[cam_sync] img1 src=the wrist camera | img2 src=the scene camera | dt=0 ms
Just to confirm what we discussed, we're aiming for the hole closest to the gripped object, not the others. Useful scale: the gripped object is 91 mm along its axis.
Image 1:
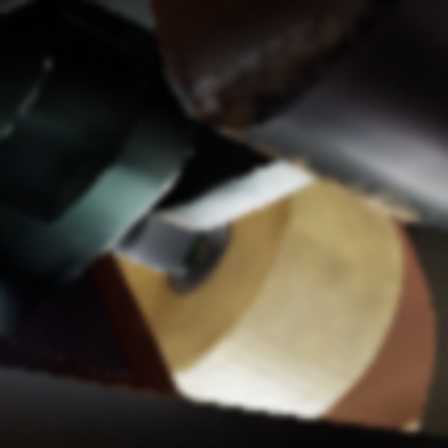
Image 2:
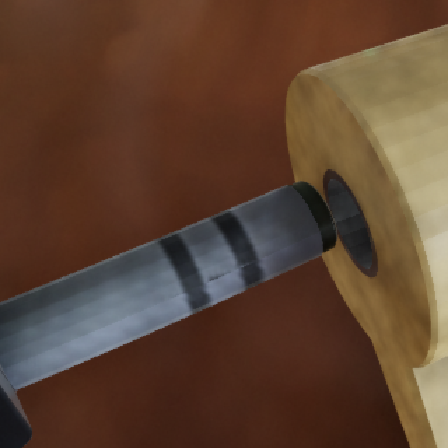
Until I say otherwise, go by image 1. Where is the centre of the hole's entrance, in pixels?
(198, 251)
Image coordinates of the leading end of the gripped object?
(189, 248)
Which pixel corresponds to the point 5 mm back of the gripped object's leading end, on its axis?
(156, 234)
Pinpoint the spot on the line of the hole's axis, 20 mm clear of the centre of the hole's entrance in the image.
(70, 178)
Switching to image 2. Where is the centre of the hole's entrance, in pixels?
(349, 224)
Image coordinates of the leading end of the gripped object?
(320, 213)
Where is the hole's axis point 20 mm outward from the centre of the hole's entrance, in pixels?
(167, 293)
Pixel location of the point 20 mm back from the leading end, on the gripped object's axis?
(137, 293)
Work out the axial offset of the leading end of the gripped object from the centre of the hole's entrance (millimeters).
3.0
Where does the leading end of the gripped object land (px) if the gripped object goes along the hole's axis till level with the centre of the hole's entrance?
(346, 202)
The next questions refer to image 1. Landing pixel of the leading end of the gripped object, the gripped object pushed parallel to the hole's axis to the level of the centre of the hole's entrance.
(208, 258)
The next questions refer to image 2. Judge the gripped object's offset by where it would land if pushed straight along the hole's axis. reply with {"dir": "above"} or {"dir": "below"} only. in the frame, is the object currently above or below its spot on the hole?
{"dir": "above"}
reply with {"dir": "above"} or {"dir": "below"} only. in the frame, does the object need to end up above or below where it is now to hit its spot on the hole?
{"dir": "below"}
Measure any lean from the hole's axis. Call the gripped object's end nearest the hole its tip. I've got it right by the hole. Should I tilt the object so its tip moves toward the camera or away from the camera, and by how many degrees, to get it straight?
Tip toward the camera, 5.3°
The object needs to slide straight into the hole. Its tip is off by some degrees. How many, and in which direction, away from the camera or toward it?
5.3 degrees, away from the camera.
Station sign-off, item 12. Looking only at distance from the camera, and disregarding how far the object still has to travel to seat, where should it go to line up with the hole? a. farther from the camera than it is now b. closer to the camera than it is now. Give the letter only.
a
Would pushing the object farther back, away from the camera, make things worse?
No
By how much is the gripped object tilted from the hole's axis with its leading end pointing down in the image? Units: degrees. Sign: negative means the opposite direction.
-3.1
